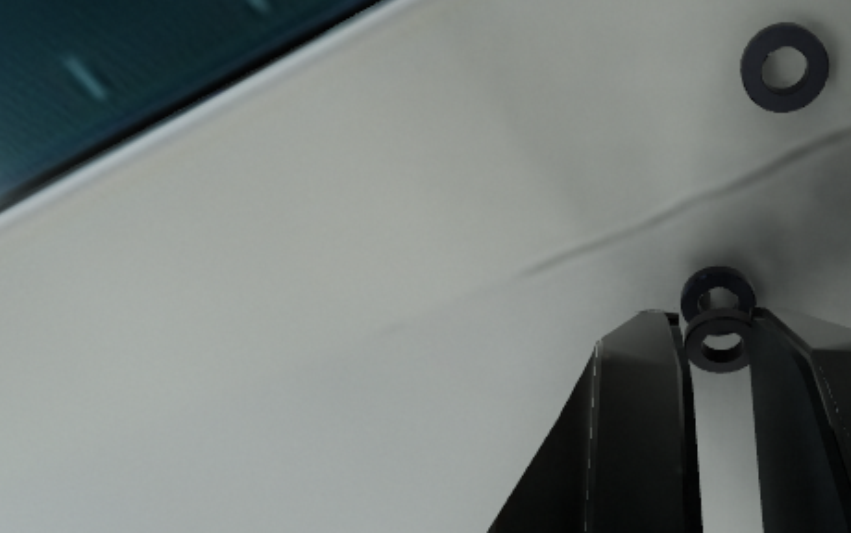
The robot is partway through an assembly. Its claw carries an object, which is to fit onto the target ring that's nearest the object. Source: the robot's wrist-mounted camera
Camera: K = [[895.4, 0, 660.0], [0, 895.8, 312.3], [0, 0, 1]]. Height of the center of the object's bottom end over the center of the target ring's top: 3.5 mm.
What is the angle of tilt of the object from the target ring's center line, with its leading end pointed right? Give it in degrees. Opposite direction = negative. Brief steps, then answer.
Leading end at (721, 335)
10 mm back along its center line: (727, 394)
If it were straight, that would be at (727, 384)
The difference has a component of 1.5 px left
At about 8.77 px/mm, that's 1.5 / 8.77 = 0.2 mm
Its rear end leans asin(0.2 / 10) = 1° that way, so its leading end points right
Answer: 1
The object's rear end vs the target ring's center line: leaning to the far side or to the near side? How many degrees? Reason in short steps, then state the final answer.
If it were straight, the object would be seen about 34° from end-on
It's seen about 43° from end-on
Its rear end leans 43 - 34 = 9° to the far side, so its leading end points to the near side
Answer: 9 degrees to the far side
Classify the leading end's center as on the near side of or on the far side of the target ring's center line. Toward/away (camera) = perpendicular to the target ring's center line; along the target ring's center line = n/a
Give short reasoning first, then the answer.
Leading end at (721, 335), target ring at (718, 305)
Gap along the axis ≈ 3.5 mm
Pushed straight on, it lands at (720, 319)
Its miss has a component of 13.9 px to the far side
Scale that way ≈ 6.7 px/mm
Offset = 13.9 / 6.7 = 2.1 mm
Answer: Far side
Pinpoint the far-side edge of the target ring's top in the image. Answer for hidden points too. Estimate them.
(721, 337)
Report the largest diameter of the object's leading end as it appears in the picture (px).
77
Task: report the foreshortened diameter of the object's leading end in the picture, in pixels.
56
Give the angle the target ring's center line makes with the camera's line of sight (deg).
32
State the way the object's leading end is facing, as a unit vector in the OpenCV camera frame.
[-0.01, -0.66, 0.75]
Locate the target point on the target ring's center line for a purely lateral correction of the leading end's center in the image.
(720, 321)
